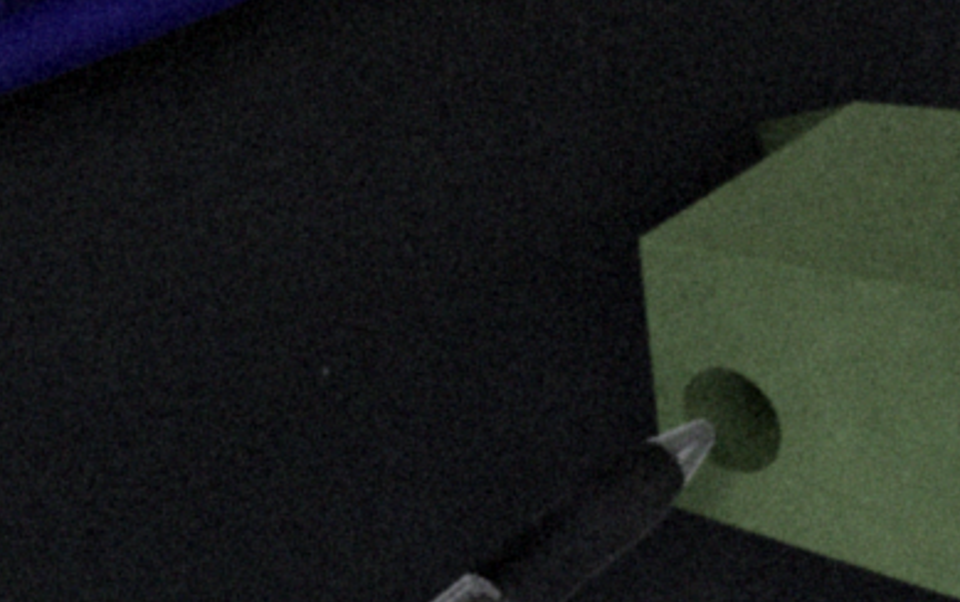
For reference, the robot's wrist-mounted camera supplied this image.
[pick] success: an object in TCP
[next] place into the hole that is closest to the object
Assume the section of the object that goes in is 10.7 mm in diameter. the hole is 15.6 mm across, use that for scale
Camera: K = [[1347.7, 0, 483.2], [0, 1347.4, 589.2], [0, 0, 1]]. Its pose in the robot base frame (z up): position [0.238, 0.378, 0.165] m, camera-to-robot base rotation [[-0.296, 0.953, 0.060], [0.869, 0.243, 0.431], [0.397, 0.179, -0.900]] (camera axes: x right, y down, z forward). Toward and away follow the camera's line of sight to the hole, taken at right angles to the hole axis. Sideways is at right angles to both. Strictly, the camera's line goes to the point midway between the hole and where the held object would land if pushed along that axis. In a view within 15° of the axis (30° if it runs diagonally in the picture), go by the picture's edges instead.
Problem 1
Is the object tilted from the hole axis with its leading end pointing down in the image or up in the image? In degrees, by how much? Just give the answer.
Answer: Up, 1 degree

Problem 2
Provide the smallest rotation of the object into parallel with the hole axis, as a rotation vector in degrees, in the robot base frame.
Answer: [-5, -6, -4]

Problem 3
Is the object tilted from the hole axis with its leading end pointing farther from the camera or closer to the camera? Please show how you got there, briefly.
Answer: If it were straight, the object would be seen about 47° from end-on
It's seen about 55° from end-on
Its back end leans 55 - 47 = 8° farther from the camera, so its leading end points closer to the camera
Final answer: Closer

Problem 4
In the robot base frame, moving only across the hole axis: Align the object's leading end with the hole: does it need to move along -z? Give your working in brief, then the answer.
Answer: Move down in the image ≈ 1.1 mm, along [0.56, 0.73, 0.40]
Move farther from the camera ≈ -0.9 mm, along [0.49, 0.10, -0.87]
z: 1.1 × 0.4 + -0.9 × -0.87 = 1.2 mm
Final answer: No

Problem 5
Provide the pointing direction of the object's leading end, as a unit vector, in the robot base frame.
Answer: [-0.74, 0.65, -0.17]

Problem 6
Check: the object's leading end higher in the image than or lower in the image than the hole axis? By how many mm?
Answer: Higher, 1.1 mm
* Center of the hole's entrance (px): x=730, y=421
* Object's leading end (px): x=706, y=429
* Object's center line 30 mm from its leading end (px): x=549, y=558
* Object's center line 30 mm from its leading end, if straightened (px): x=562, y=544
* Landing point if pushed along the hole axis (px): x=721, y=417
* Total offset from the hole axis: 1.4 mm
